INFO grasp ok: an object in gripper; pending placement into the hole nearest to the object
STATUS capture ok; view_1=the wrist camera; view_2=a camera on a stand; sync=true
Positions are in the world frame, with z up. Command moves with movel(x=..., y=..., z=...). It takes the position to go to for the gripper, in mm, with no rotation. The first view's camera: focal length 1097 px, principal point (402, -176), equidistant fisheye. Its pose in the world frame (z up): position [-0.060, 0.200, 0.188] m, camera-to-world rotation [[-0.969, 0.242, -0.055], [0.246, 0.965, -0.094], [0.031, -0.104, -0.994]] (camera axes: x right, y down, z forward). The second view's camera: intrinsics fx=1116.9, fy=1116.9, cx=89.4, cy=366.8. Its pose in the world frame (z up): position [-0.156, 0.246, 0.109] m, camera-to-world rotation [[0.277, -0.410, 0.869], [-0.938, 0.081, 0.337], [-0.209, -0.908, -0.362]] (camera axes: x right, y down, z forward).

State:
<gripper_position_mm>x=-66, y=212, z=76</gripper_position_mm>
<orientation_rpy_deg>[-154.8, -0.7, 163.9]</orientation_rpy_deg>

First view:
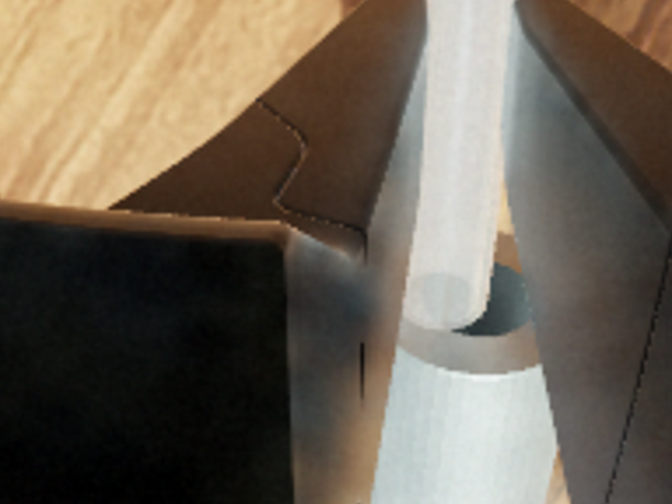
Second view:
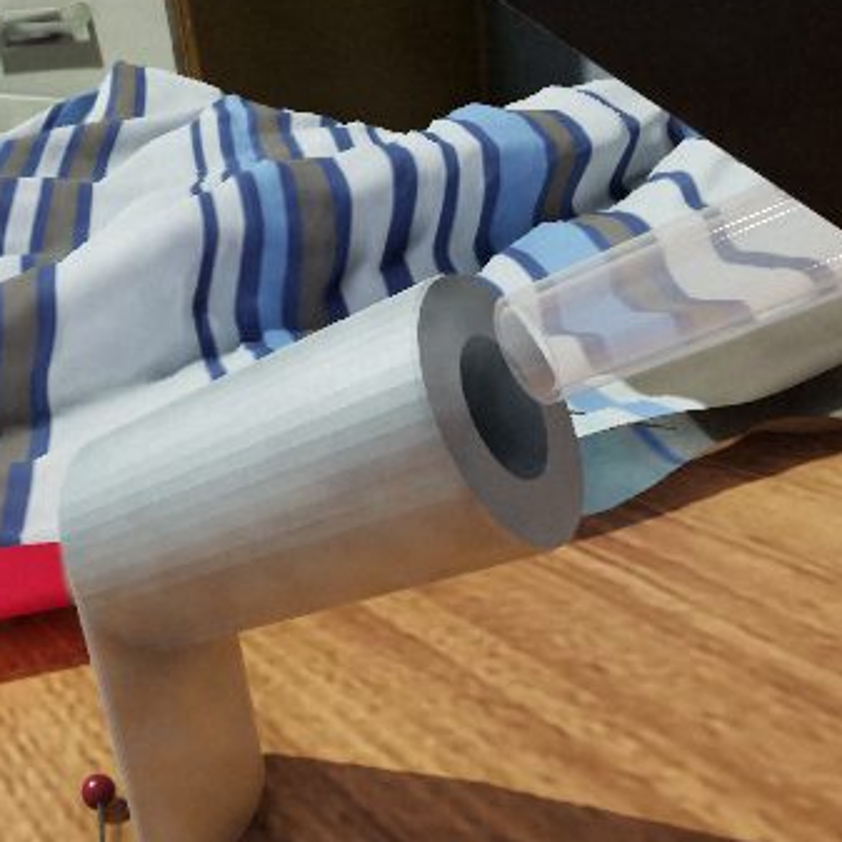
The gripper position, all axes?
x=-66, y=212, z=76

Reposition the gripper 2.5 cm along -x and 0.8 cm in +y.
movel(x=-91, y=220, z=76)

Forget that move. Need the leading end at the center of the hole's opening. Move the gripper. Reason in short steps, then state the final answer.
Now at x=-66, y=212, z=76
Move by x=-4, y=2, z=-3
x: -66 - 4 = -70
y: 212 + 2 = 214
z: 76 - 3 = 73
=> movel(x=-70, y=214, z=73)

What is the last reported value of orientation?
[-154.8, -0.7, 163.9]
